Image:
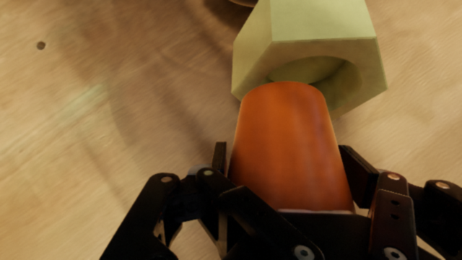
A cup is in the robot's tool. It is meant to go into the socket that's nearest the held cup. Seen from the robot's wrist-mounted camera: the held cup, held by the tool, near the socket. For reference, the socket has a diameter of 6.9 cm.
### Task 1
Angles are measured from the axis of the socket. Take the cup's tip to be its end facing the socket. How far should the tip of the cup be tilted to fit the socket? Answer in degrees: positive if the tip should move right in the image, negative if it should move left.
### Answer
-2°

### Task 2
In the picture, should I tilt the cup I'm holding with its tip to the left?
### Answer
Yes

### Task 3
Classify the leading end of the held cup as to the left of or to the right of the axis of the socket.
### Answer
Left

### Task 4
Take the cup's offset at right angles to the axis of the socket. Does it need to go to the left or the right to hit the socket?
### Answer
right

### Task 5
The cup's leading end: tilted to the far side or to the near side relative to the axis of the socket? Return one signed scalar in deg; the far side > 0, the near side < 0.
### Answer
-5

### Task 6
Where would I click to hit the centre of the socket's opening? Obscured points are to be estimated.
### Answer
(307, 91)

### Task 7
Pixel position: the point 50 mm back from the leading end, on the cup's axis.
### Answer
(283, 171)

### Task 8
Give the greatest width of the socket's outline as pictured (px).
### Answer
106 px

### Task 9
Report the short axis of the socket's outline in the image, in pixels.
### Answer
59 px

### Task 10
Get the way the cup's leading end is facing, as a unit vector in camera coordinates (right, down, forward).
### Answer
[0.05, -0.93, 0.37]

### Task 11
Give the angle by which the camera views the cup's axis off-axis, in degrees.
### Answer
61°

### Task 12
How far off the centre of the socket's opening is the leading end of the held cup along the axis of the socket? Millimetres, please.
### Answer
5.6 mm

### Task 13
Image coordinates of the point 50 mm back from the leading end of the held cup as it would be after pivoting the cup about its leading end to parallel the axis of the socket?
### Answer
(286, 169)

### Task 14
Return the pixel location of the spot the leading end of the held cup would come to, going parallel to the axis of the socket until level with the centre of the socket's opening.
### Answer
(280, 94)

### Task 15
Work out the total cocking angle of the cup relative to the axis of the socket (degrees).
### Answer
5°
